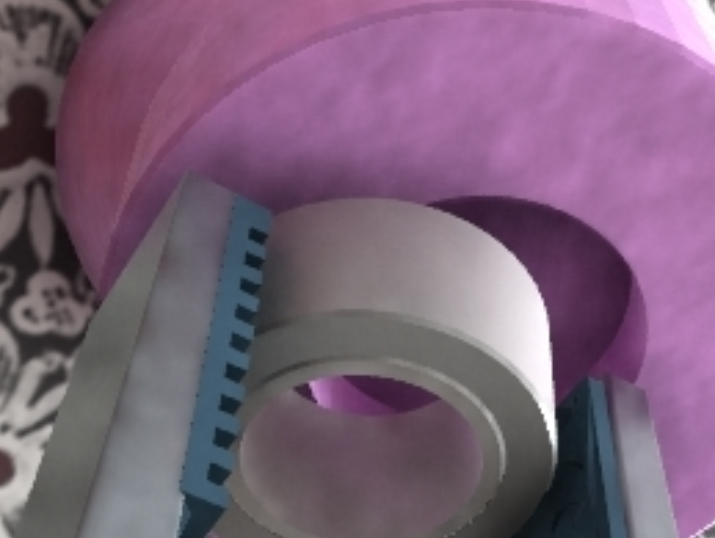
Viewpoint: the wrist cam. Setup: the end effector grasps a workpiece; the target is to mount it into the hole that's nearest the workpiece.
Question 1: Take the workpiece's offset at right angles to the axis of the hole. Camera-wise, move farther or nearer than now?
Farther

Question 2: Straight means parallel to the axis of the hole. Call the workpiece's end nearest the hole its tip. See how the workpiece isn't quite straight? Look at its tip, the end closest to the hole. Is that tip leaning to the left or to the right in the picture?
Right

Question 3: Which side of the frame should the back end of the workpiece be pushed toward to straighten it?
Right

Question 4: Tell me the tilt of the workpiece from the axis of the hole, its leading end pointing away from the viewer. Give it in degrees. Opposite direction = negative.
-6
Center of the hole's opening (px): [477, 345]
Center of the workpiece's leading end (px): [371, 337]
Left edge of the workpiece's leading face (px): [193, 344]
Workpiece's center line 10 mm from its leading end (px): [366, 401]
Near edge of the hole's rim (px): [468, 196]
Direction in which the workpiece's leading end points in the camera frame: [-0.02, -0.58, 0.81]
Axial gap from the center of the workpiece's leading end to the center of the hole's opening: 4.2 mm
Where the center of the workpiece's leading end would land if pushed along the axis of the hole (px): [370, 315]
